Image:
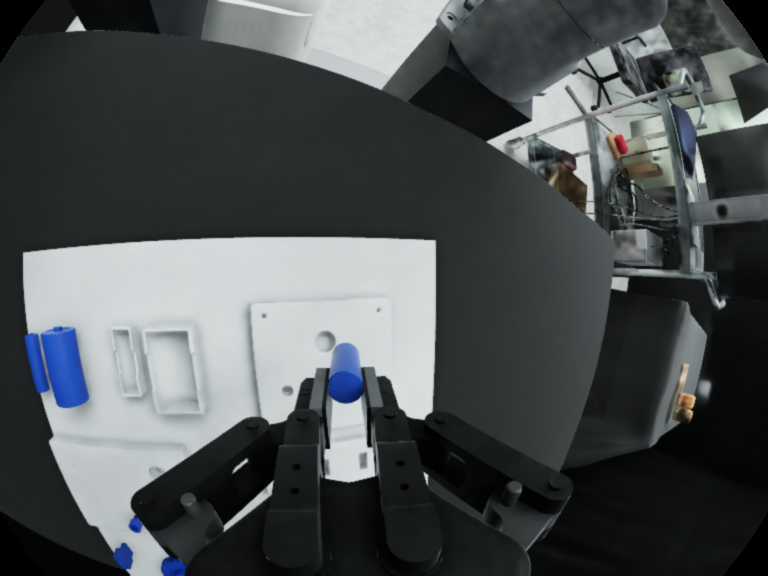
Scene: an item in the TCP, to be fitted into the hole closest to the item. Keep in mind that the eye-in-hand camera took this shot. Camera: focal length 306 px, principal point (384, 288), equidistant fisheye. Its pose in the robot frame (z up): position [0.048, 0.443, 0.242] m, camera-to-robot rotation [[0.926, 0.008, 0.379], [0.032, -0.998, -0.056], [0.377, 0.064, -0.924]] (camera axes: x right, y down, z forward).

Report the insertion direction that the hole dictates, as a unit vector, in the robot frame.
[0.00, 0.00, -1.00]
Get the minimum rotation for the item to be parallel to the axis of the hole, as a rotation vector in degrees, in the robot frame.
[-1, 15, 0]
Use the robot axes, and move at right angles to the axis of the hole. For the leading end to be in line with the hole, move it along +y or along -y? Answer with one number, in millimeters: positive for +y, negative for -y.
-4.9
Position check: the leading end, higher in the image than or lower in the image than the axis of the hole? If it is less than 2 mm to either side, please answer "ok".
higher
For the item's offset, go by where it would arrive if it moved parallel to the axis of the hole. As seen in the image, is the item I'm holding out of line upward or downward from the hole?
upward
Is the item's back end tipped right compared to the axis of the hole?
no
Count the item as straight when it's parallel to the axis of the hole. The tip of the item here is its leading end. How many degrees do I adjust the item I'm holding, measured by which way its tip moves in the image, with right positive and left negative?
-15°
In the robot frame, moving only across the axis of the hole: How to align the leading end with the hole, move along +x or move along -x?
-x
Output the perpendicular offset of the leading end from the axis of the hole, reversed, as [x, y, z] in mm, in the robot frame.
[-1.2, -4.9, 0.0]
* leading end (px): (345, 355)
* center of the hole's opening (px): (324, 341)
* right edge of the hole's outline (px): (335, 340)
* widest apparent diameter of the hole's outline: 22 px
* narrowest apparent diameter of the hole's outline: 21 px
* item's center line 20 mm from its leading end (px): (345, 366)
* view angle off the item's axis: 17 degrees
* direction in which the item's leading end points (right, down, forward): [-0.12, -0.08, 0.99]
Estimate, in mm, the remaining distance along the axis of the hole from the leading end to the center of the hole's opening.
Unclear from this far: probably 41 to 66 mm. A closer look would help.
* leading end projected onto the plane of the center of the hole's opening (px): (326, 335)
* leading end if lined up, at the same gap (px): (343, 363)
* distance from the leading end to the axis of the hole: 5.1 mm
